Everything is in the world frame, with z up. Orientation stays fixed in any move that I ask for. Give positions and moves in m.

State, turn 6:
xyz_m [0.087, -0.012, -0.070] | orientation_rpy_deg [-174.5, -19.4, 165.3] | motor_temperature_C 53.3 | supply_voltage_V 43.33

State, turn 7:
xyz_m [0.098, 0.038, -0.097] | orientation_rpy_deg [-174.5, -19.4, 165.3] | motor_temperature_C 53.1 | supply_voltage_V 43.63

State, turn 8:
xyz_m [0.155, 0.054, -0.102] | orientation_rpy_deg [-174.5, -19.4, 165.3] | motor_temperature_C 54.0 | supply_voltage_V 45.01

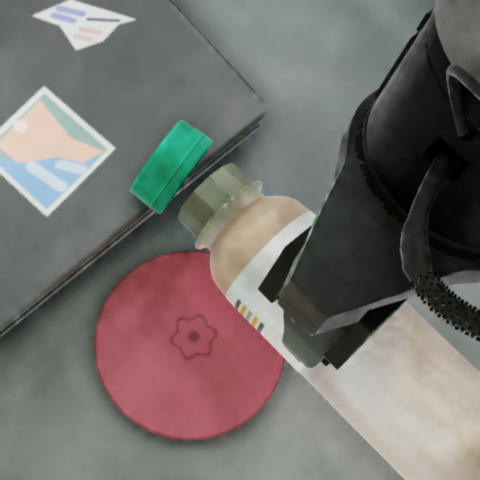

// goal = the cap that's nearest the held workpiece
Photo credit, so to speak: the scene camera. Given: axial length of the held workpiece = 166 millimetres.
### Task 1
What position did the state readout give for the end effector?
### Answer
[0.155, 0.054, -0.102]
